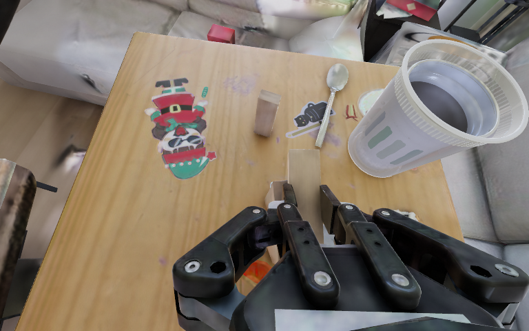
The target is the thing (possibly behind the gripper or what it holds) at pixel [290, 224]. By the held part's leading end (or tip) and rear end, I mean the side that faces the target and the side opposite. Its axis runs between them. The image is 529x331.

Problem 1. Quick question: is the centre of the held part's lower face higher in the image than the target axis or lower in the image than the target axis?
higher
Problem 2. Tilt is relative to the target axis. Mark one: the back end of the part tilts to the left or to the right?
left
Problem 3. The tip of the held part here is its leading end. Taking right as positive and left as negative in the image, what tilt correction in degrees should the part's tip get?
-7°
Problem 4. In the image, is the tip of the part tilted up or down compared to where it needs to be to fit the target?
up
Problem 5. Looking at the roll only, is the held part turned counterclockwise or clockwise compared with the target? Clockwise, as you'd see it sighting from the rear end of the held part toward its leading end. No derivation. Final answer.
clockwise
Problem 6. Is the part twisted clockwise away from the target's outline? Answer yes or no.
Yes
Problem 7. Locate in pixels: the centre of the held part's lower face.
[302, 197]
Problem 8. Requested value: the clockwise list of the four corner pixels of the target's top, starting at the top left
[272, 180], [300, 180], [311, 274], [279, 276]
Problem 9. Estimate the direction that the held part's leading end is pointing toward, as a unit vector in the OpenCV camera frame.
[0.01, 0.26, 0.96]
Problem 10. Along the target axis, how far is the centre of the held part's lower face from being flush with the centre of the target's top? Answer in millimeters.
Unclear from nearly end-on: roughly 2 to 21 mm. A side view would settle it.
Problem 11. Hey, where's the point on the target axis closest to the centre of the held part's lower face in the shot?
[292, 223]
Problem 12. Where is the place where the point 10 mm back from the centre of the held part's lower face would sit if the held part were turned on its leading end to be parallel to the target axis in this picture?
[306, 194]
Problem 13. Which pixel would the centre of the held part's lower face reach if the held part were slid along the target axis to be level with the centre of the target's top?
[300, 199]
